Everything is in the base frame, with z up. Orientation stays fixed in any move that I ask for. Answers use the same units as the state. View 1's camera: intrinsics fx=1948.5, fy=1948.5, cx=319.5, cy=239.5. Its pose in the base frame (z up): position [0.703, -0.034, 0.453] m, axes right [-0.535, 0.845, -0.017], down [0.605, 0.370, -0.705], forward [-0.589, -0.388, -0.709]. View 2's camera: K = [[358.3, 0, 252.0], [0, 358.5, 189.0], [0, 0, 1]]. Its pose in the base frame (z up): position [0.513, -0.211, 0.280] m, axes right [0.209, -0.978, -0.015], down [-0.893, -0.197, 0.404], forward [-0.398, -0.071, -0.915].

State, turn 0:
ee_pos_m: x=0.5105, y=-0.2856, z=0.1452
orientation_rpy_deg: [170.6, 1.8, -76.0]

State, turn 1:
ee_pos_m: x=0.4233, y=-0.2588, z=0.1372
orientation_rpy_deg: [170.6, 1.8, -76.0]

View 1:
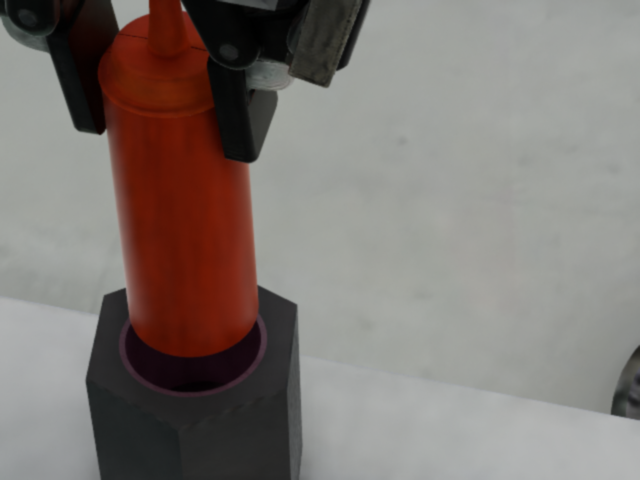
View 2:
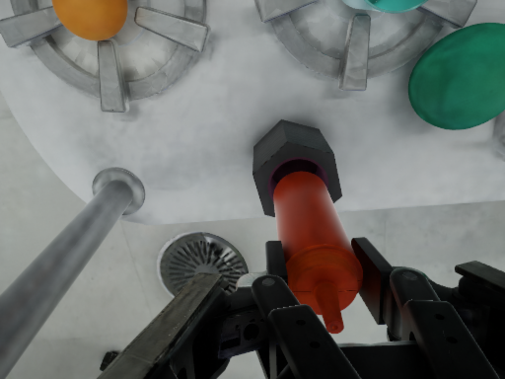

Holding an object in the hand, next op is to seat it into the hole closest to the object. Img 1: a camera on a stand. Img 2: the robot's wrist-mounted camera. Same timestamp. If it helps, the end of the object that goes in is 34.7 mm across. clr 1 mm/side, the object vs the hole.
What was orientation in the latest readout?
[170.6, 1.8, -76.0]

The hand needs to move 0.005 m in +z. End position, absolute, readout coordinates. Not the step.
x=0.4233, y=-0.2588, z=0.1422

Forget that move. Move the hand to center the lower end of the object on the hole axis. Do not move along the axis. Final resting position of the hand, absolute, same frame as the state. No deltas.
x=0.4271, y=-0.2571, z=0.1372
